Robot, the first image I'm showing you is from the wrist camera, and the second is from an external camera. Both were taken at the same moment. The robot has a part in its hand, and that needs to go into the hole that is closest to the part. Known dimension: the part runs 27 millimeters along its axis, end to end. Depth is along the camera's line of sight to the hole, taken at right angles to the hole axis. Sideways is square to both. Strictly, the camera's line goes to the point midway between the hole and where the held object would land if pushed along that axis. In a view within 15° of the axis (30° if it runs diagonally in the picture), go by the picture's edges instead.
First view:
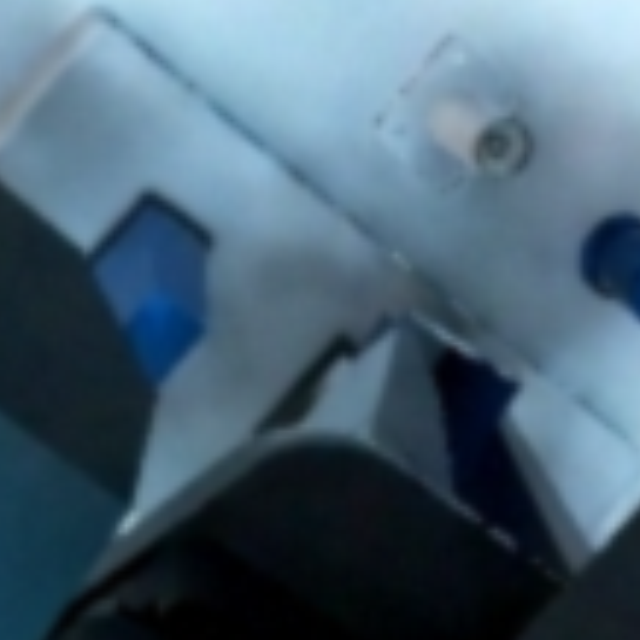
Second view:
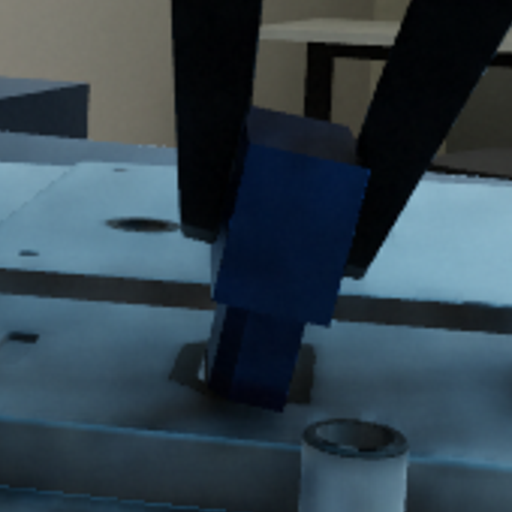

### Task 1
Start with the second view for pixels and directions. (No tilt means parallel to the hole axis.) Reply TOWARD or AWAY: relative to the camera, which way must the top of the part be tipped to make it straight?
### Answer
AWAY
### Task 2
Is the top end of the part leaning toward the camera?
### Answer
Yes
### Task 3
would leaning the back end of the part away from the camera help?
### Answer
yes
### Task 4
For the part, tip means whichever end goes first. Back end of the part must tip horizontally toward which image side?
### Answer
Left
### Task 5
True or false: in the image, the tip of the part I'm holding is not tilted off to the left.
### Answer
False
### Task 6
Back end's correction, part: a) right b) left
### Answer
b
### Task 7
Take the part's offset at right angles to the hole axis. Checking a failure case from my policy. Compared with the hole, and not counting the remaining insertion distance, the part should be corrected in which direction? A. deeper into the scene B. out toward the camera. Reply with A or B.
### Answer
A
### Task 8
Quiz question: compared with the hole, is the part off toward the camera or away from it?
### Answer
Toward it
